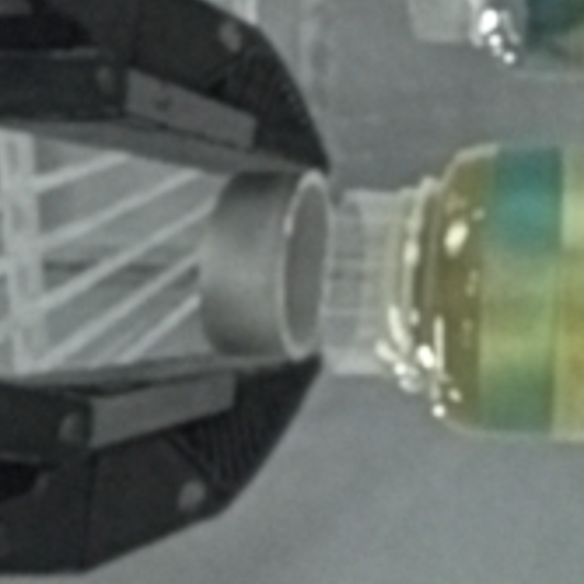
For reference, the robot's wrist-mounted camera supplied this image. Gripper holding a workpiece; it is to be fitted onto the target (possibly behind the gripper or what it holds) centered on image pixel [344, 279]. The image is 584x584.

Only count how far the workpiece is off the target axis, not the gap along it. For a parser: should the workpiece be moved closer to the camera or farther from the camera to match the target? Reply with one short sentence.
It should be moved closer to the camera.
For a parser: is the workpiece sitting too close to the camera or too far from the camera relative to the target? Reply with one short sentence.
It is too far from the camera.
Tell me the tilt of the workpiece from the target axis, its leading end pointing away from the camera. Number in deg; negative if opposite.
1
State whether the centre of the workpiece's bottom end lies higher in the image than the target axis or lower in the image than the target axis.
Higher
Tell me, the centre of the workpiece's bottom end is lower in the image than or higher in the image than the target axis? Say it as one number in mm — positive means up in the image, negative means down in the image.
2.9
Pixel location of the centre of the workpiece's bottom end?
(309, 263)
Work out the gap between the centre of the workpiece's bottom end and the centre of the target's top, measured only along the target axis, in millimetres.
12.7 mm
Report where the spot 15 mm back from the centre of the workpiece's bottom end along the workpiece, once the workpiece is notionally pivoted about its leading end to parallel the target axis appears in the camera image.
(237, 261)
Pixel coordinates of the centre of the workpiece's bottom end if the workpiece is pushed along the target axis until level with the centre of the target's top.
(369, 265)
